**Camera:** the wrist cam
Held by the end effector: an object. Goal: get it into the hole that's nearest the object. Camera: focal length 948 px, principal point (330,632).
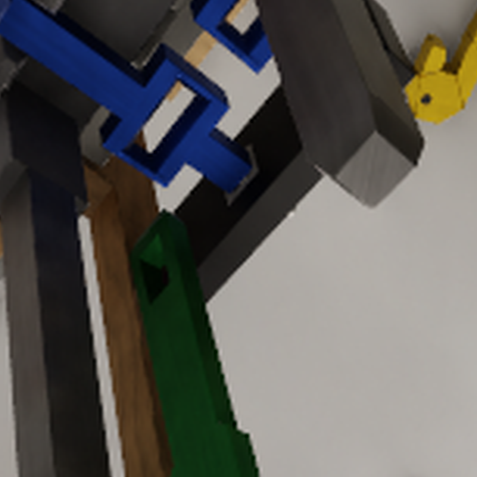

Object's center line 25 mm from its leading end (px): (175,319)
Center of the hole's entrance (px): (166,127)
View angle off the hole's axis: 31 deg
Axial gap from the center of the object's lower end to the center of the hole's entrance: 22.5 mm

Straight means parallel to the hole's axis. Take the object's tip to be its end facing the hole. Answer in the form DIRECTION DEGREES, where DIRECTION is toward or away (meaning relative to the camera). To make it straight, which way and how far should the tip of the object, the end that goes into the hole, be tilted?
away 3

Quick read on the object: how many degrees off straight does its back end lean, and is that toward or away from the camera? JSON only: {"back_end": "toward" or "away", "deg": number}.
{"back_end": "away", "deg": 3}

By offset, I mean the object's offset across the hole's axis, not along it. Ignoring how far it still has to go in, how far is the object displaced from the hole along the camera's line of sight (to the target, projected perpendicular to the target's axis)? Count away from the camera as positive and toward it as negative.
+5.4 mm

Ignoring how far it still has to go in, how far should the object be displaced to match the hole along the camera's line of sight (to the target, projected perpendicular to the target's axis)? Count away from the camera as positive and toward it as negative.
-5.4 mm
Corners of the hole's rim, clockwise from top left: (178,80), (207,102), (154,170), (125,151)
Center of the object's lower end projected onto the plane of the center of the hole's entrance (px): (140,157)
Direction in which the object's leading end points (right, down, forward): [-0.24, -0.86, 0.45]
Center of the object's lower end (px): (153,227)

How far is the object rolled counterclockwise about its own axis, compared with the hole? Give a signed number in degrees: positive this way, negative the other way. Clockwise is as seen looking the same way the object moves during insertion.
0
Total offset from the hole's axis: 8.3 mm
